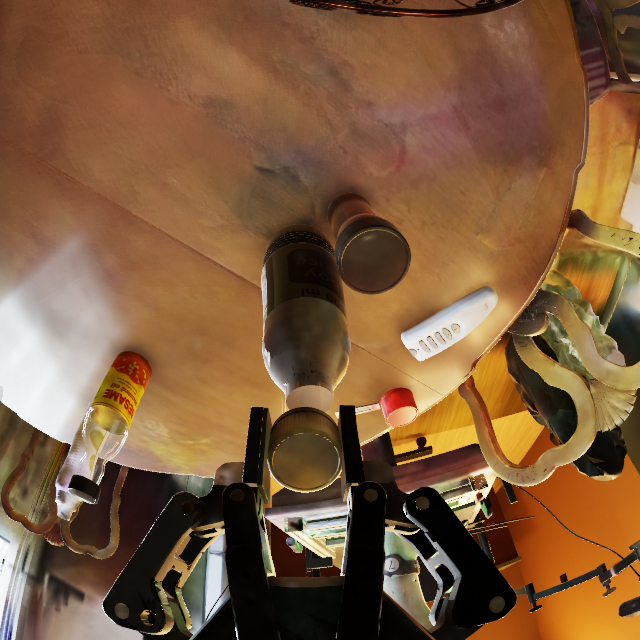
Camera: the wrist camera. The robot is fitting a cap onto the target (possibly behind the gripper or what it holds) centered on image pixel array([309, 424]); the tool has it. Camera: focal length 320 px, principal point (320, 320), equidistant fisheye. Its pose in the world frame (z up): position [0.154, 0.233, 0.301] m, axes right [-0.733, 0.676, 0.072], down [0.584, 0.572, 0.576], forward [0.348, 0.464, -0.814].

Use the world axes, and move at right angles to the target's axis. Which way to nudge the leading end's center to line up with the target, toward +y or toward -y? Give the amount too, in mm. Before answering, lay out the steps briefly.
Move to the right ≈ 2.6 mm, along [-0.74, 0.68, 0.00]
Move further from the camera ≈ -0.1 mm, along [0.68, 0.74, 0.00]
y: 2.6 × 0.68 + -0.1 × 0.74 = 1.7 mm
=> +y, 1.7 mm
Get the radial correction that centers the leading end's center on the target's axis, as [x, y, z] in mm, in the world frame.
[-2.0, 1.7, 0.0]
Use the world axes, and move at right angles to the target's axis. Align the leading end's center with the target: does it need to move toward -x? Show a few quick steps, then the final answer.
Move to the right ≈ 2.6 mm, along [-0.74, 0.68, 0.00]
Move further from the camera ≈ -0.1 mm, along [0.68, 0.74, 0.00]
x: 2.6 × -0.74 + -0.1 × 0.68 = -2.0 mm
=> yes
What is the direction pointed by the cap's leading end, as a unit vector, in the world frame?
[0.32, 0.35, -0.88]
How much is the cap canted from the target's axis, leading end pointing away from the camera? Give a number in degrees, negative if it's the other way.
29
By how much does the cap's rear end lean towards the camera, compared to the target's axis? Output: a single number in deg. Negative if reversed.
29
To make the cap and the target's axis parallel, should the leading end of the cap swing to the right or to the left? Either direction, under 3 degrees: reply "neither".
neither
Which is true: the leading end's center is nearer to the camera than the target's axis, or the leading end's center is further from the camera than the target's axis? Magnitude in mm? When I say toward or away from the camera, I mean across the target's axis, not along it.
further, 0.1 mm
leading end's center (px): (304, 439)
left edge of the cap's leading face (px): (268, 441)
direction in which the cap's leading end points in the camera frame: [-0.06, -0.11, 0.99]
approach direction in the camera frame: [-0.07, -0.58, 0.81]
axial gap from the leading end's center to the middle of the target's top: 9.1 mm
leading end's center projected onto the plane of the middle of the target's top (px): (304, 424)
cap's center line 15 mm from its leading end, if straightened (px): (306, 467)
